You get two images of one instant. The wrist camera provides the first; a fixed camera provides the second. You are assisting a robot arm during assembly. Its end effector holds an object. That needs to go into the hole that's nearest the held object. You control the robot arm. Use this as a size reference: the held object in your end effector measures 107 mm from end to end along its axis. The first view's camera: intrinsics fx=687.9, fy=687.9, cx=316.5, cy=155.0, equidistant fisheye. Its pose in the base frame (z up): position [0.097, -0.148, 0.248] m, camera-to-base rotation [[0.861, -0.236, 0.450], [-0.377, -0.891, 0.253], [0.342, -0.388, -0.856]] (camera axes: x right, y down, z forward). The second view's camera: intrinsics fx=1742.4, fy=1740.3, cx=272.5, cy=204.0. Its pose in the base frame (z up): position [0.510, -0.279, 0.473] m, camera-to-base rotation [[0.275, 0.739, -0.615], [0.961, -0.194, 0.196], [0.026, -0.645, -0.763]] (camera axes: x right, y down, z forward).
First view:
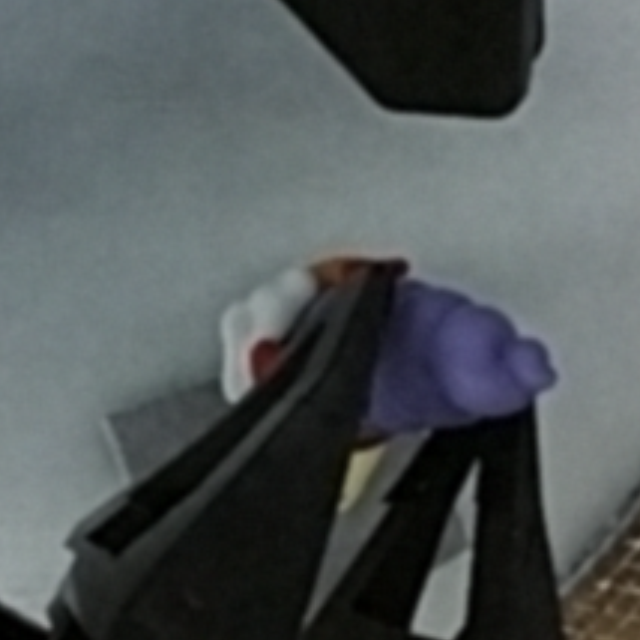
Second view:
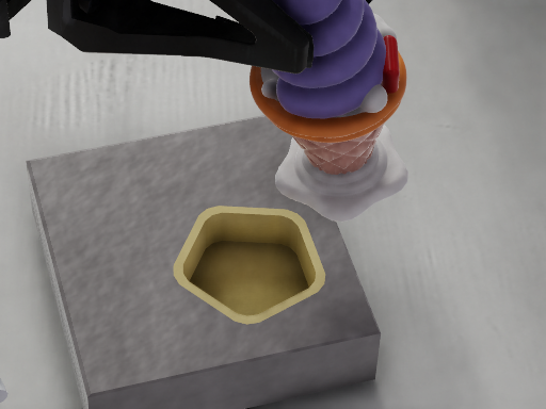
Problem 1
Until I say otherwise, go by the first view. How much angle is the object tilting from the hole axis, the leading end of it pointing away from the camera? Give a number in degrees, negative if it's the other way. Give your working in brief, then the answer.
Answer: If it were straight, the object would be seen about 19° from end-on
It's seen about 18° from end-on
Its back end leans 19 - 18 = 1° nearer to the camera, so its leading end points further from the camera
So: 1
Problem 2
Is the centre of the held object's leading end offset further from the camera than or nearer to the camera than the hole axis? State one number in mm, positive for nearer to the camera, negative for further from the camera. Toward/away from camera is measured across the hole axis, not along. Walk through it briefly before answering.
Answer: The first view: leading end at (285, 352), hole at (316, 442)
The second view: leading end at (341, 170), hole at (249, 260)
Let g be the gap along the axis, d the offset away from the first view's camera, and s the offset downward in the first view
s ≈ -30.1 mm
In the first view it looks -8.5 mm out along the axis: 0.34 g + 0.92 d + 0.18 s = -8.5
In the second view it looks 29.4 mm out along the axis: 0.62 g - 0.78 d - 0.07 s = 29.4
Solving: g = 27.2 mm, d = -13.4 mm
So: 13.4
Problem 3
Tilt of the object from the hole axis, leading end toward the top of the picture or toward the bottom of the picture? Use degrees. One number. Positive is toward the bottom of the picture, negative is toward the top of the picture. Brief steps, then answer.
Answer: Leading end at (285, 352)
50 mm back along its center line: (352, 352)
If it were straight, that would be at (350, 323)
The difference has a component of 28.6 px toward the bottom of the picture
At about 4.32 px/mm, that's 28.6 / 4.32 = 6.6 mm
Its back end leans asin(6.6 / 50) = 8° that way, so its leading end points toward the top of the picture
So: -8
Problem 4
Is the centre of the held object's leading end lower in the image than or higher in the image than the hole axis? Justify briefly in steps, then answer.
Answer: Leading end at (285, 352), hole at (316, 442)
Gap along the axis ≈ 27.1 mm
Pushed straight in, it lands at (260, 362)
Its miss has a component of 89.3 px toward the top of the picture
Scale that way ≈ 2.96 px/mm
Offset = 89.3 / 2.96 = 30.2 mm
So: Higher
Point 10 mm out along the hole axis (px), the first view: (326, 442)
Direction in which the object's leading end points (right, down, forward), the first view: [-0.35, 0.26, 0.90]
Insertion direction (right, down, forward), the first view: [-0.34, 0.39, 0.86]
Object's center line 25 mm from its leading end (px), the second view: (335, 117)
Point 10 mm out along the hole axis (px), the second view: (250, 240)
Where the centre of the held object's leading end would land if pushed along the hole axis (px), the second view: (337, 224)
